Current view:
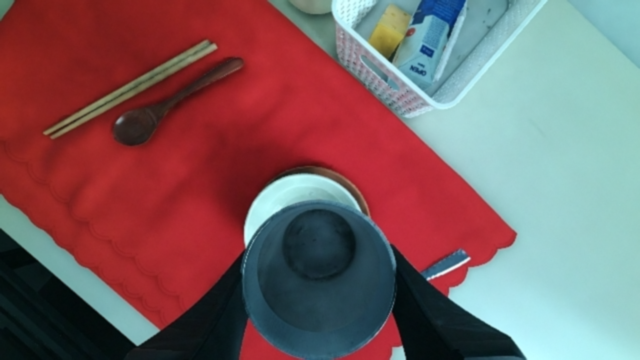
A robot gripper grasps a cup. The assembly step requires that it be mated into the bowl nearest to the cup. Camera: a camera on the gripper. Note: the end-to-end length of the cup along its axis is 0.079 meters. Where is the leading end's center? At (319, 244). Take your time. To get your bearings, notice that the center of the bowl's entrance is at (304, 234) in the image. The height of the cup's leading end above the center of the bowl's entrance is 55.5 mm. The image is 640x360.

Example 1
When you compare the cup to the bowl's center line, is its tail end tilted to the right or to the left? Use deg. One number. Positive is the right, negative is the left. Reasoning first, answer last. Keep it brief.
Leading end at (319, 244)
50 mm back along its center line: (319, 261)
If it were straight, that would be at (318, 268)
The difference has a component of 0.2 px to the right
At about 1.65 px/mm, that's 0.2 / 1.65 = 0.1 mm
Its tail end leans asin(0.1 / 50) = 0° that way
So: 0
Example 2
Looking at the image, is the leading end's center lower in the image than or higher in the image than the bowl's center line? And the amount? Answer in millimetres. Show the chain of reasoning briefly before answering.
Leading end at (319, 244), bowl at (304, 234)
Gap along the axis ≈ 55.5 mm
Pushed straight in, it lands at (319, 228)
Its miss has a component of 6.4 px toward the top of the picture
Scale that way ≈ 0.95 px/mm
Offset = 6.4 / 0.95 = 6.7 mm
So: higher, 6.7 mm
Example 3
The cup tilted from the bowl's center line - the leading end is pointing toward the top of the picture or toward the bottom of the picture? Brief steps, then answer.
Leading end at (319, 244)
50 mm back along its center line: (319, 261)
If it were straight, that would be at (318, 268)
The difference has a component of 6.3 px toward the top of the picture
At about 1.63 px/mm, that's 6.3 / 1.63 = 3.9 mm
Its tail end leans asin(3.9 / 50) = 4° that way, so its leading end points toward the bottom of the picture
So: down
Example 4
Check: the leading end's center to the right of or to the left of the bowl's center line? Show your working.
Leading end at (319, 244), bowl at (304, 234)
Gap along the axis ≈ 55.5 mm
Pushed straight in, it lands at (319, 228)
Its miss has a component of 14.2 px to the right
Scale that way ≈ 0.95 px/mm
Offset = 14.2 / 0.95 = 14.9 mm
So: right
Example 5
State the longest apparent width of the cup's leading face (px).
71 px
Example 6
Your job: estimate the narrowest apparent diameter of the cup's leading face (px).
70 px
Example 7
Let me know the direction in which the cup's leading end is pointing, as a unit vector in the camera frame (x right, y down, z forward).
[0.00, 0.05, 1.00]
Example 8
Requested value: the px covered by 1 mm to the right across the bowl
1.0
